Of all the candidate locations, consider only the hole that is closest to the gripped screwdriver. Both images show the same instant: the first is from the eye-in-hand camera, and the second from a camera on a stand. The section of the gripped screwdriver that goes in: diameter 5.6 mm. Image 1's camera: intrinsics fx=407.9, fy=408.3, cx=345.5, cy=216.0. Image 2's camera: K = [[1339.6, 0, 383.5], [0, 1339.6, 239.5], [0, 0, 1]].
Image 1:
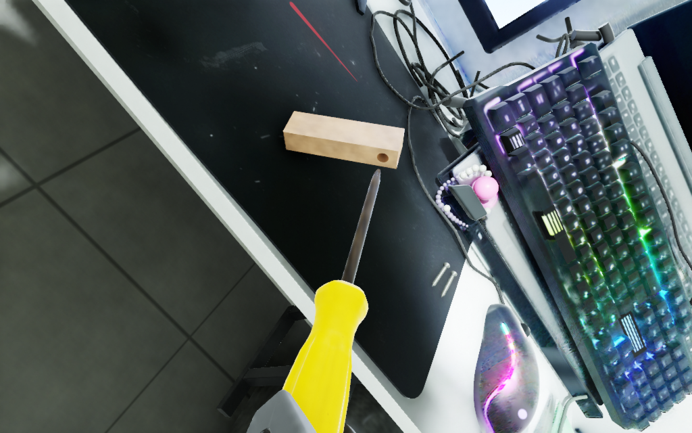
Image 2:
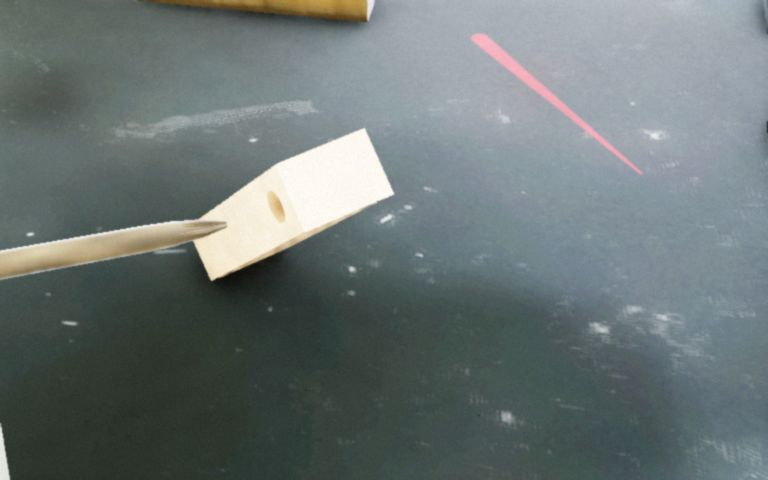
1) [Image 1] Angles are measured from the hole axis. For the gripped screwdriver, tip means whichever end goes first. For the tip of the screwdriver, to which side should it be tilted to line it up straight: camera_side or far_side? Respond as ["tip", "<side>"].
["tip", "camera_side"]

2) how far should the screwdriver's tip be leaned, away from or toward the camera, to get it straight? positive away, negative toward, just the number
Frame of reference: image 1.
-12°

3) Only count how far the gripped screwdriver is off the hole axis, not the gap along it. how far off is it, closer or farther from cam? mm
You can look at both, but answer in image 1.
closer, 0.7 mm
